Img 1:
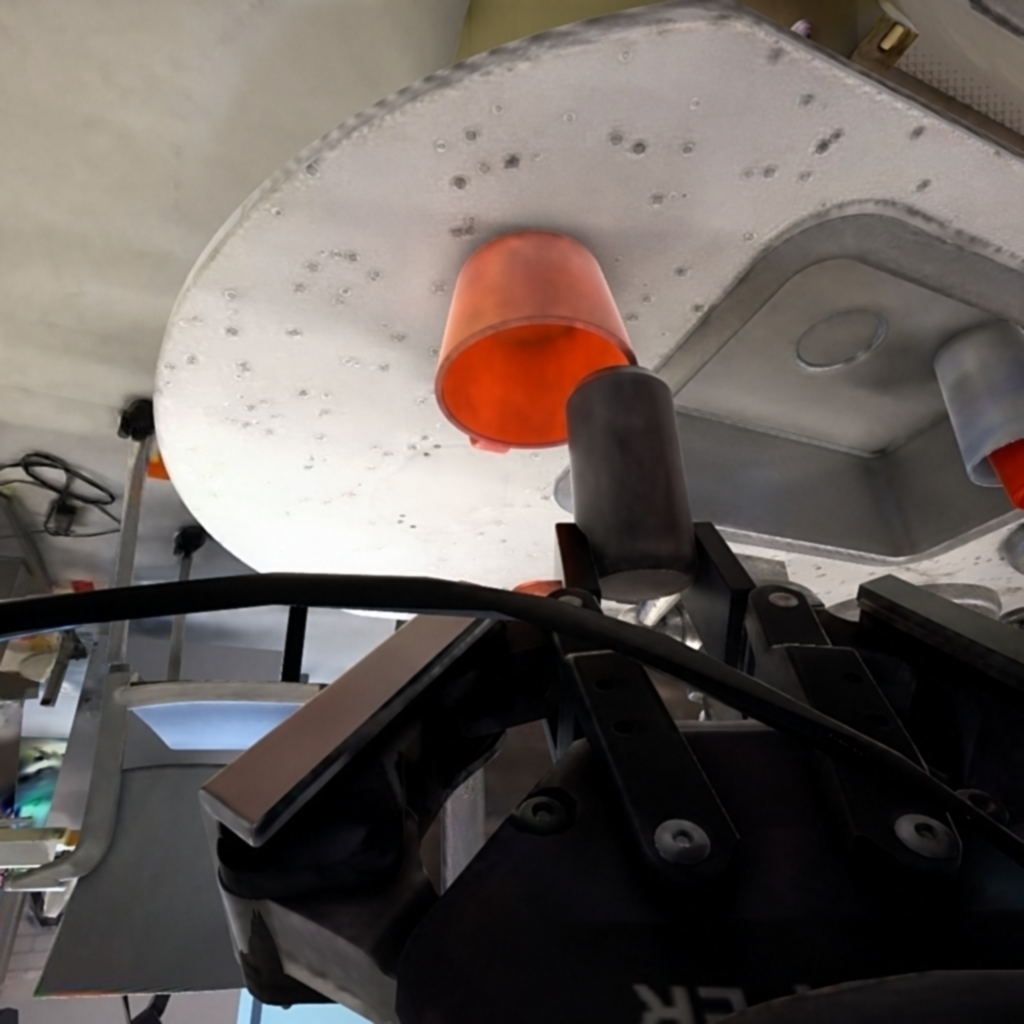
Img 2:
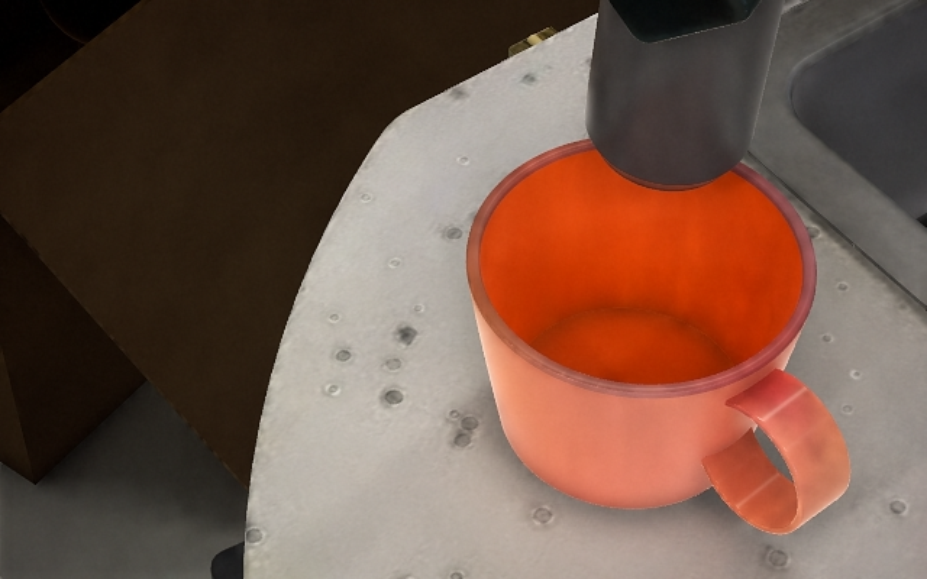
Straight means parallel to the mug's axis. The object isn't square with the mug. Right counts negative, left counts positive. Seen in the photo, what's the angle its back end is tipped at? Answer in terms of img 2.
-3°

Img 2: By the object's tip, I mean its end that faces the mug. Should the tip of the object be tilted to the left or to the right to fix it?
The tip should be tilted to the right.

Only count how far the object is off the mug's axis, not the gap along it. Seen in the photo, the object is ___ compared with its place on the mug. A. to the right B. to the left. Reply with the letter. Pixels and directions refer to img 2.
A

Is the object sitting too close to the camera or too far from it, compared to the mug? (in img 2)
Too far

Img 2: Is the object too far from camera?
Yes

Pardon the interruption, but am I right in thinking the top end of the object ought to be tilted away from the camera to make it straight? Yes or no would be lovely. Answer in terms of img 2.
Yes
